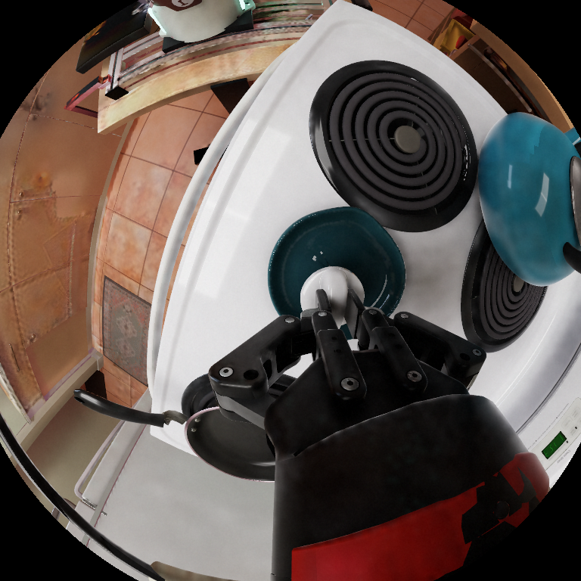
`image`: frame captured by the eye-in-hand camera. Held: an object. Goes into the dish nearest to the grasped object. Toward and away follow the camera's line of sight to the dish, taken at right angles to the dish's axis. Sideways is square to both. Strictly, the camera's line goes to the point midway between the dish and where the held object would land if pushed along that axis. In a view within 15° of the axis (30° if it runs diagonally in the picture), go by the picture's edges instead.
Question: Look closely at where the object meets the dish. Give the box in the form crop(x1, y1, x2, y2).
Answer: crop(170, 100, 470, 400)
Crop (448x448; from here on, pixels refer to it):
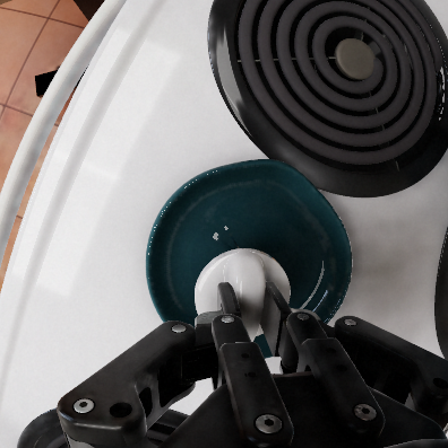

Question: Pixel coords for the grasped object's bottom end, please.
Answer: [241, 293]

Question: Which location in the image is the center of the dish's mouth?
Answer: [255, 270]

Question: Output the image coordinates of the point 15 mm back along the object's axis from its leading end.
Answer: [247, 306]

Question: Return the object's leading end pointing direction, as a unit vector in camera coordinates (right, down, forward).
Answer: [-0.01, -0.39, 0.92]

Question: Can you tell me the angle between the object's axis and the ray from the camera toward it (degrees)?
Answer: 27

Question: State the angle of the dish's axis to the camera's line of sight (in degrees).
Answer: 21

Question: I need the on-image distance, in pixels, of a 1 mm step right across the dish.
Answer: 1.7

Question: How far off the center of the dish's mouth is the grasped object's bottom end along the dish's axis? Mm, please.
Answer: 21 mm

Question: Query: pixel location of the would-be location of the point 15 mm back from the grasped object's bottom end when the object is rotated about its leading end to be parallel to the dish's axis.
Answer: [246, 305]

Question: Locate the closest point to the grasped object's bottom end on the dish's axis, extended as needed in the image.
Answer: [262, 282]

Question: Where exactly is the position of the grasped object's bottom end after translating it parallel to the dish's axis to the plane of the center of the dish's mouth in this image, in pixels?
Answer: [236, 280]

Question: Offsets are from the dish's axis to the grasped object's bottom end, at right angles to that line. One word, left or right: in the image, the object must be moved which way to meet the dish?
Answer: right

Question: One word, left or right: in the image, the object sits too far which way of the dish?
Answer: left

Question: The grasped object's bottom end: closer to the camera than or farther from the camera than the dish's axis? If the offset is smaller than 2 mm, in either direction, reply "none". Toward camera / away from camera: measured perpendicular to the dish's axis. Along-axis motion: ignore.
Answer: none

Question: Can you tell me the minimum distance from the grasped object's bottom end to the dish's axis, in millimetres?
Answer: 12
